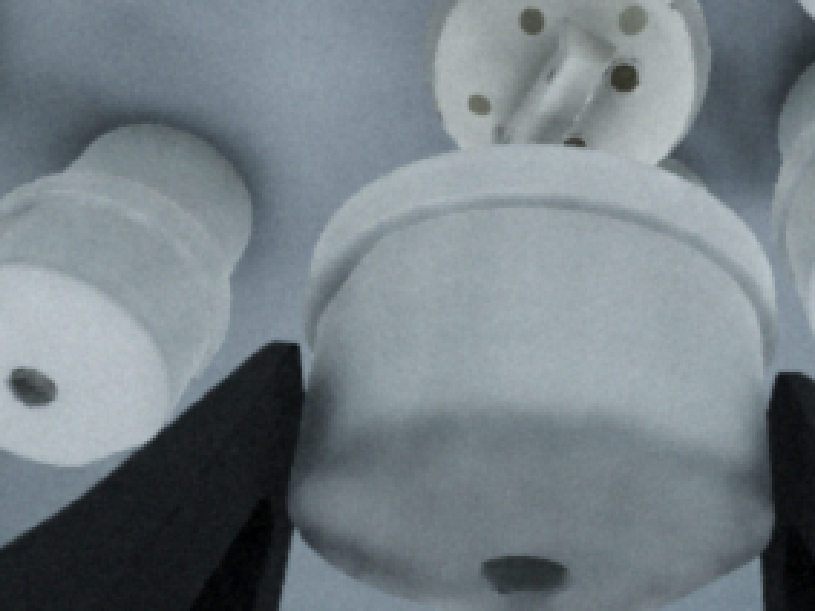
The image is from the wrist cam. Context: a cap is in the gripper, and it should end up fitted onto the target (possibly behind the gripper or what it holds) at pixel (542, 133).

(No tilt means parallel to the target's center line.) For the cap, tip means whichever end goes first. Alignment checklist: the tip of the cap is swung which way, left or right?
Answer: left

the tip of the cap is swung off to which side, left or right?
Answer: left

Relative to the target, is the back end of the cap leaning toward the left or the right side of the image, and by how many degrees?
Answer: Toward the right side, 3 degrees

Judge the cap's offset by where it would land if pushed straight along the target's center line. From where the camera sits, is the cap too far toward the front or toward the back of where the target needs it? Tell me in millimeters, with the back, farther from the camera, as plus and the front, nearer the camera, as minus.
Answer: -2.1 mm

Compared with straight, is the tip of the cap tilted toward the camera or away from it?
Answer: The tip is tilted 18° toward the camera.

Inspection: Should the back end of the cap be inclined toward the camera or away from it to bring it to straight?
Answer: The back end should be inclined 18° toward the camera.

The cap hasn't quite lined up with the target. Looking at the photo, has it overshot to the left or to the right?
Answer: It has overshot to the right.
